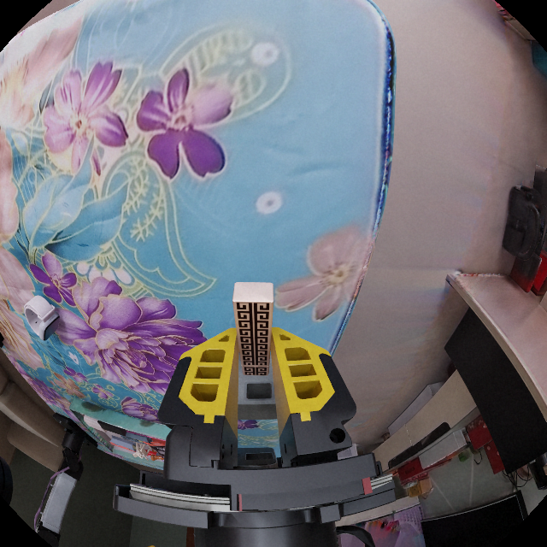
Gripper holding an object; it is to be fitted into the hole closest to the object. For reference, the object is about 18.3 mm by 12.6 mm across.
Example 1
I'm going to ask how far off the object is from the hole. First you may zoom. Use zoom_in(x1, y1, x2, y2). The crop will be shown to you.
zoom_in(140, 270, 330, 460)
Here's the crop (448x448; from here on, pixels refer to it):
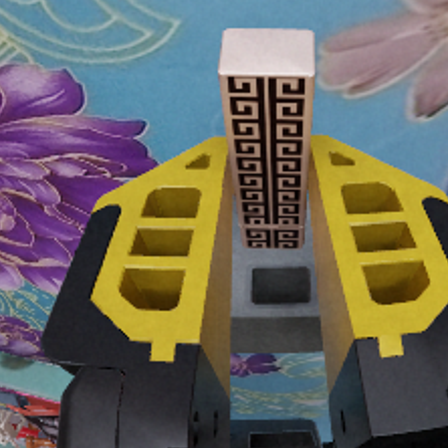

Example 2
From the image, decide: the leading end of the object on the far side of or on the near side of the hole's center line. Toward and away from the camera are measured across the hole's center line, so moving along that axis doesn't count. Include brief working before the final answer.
Leading end at (272, 232), hole at (280, 285)
Gap along the axis ≈ 45.5 mm
Pushed straight in, it lands at (276, 302)
Its miss has a component of 16.8 px to the near side
Scale that way ≈ 2.31 px/mm
Offset = 16.8 / 2.31 = 7.3 mm
So: Near side

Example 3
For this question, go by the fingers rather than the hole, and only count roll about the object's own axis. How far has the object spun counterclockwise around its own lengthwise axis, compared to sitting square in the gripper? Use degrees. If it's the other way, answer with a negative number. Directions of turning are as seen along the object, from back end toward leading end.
-3

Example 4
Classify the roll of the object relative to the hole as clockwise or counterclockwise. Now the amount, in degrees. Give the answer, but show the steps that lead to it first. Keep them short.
Across its leading end, its midline runs from (243, 231) to (302, 232)
Matched to the hole, that would run from (243, 232) to (302, 232)
So it's rolled about 1° clockwise
So: 1 degree clockwise

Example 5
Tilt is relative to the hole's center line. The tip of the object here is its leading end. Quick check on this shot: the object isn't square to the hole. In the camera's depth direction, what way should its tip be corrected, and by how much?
Toward the camera, 10°

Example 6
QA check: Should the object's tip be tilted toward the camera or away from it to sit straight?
The tip should be tilted 10° toward the camera.
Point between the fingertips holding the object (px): (269, 147)
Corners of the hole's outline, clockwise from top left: (251, 267), (309, 266), (311, 303), (250, 304)
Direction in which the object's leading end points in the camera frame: [-0.04, 0.74, 0.67]
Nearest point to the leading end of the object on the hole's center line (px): (277, 213)
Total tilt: 10 degrees
